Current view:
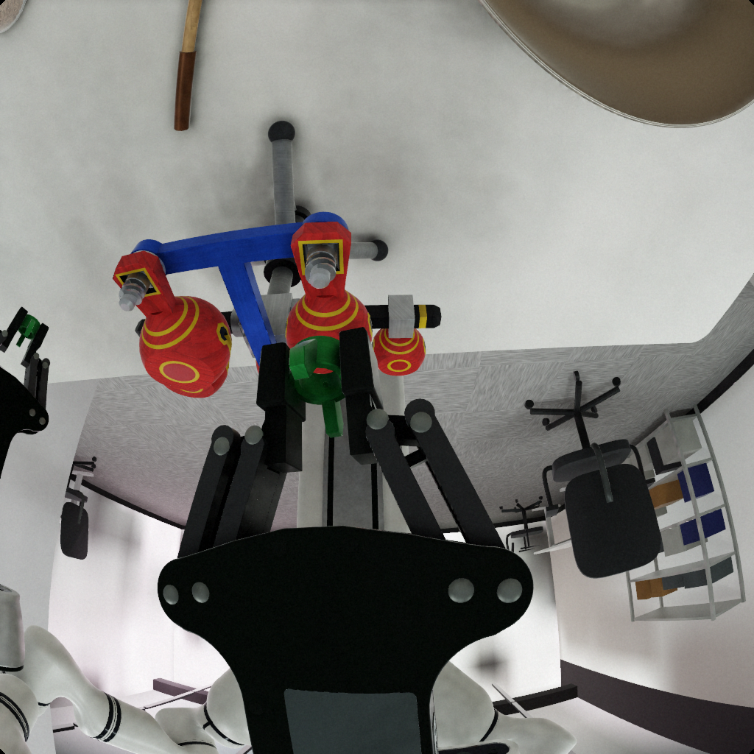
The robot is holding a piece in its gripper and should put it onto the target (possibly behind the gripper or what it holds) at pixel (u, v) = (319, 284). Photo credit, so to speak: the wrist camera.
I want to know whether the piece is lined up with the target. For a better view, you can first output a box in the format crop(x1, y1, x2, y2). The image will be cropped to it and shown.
crop(180, 220, 400, 440)
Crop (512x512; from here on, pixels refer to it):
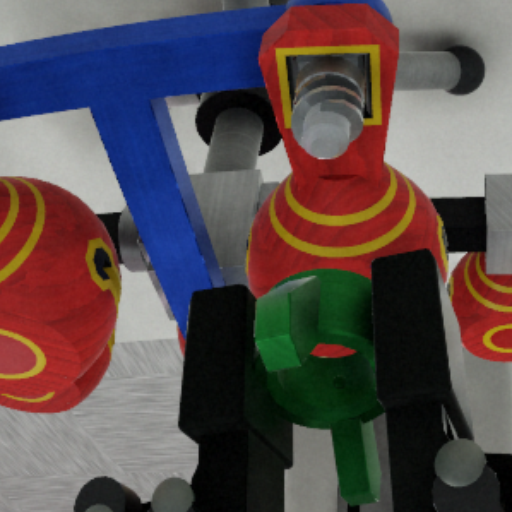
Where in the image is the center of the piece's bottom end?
(329, 318)
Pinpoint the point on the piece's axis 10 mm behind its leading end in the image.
(326, 378)
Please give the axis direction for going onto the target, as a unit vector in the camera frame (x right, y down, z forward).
[-0.03, -0.84, 0.54]
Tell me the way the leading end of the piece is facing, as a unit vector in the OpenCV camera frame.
[-0.06, -0.74, 0.67]
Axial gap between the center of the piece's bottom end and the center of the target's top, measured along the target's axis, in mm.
29.0 mm
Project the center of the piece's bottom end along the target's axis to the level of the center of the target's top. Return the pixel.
(342, 161)
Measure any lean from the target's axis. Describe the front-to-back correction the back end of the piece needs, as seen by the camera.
Leaning away from the camera
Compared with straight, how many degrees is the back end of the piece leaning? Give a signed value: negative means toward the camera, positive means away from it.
-9.2°
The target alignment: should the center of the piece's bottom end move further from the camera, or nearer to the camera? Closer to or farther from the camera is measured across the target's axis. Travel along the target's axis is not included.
Nearer
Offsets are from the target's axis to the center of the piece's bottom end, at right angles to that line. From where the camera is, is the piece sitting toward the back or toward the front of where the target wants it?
back
